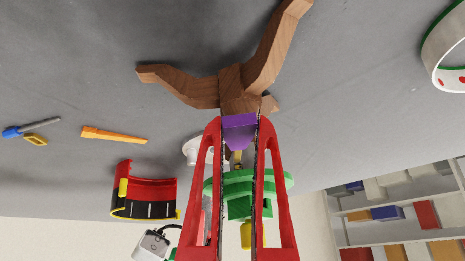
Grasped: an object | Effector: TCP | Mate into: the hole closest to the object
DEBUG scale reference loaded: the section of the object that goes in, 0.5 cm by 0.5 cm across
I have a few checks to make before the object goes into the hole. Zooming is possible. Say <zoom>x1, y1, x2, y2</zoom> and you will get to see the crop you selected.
<zoom>190, 120, 290, 220</zoom>
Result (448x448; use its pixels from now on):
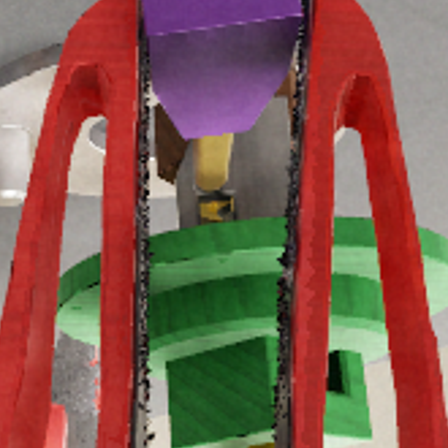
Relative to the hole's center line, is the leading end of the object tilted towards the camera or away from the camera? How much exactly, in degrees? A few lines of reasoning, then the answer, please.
If it were straight, the object would be seen about 20° from end-on
It's seen about 14° from end-on
Its back end leans 20 - 14 = 6° towards the camera, so its leading end points away from the camera
Answer: away, 6 degrees
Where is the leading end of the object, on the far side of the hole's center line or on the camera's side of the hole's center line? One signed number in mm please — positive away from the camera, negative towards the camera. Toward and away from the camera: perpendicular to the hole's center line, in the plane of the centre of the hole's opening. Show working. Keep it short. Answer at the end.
Leading end at (209, 176), hole at (217, 210)
Gap along the axis ≈ 10.3 mm
Pushed straight in, it lands at (208, 197)
Its miss has a component of 11.4 px away from the camera
Scale that way ≈ 5.79 px/mm
Offset = 11.4 / 5.79 = 2.0 mm
Answer: +2.0
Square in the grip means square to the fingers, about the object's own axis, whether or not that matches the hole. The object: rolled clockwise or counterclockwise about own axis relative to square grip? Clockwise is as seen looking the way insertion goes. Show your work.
Across its leading end, its midline runs from (197, 178) to (221, 174)
Square in the fingers, that would run from (197, 176) to (222, 176)
So it's rolled about 10° counterclockwise
Answer: counterclockwise
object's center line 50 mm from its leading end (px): (216, 75)
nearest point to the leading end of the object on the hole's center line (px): (219, 189)
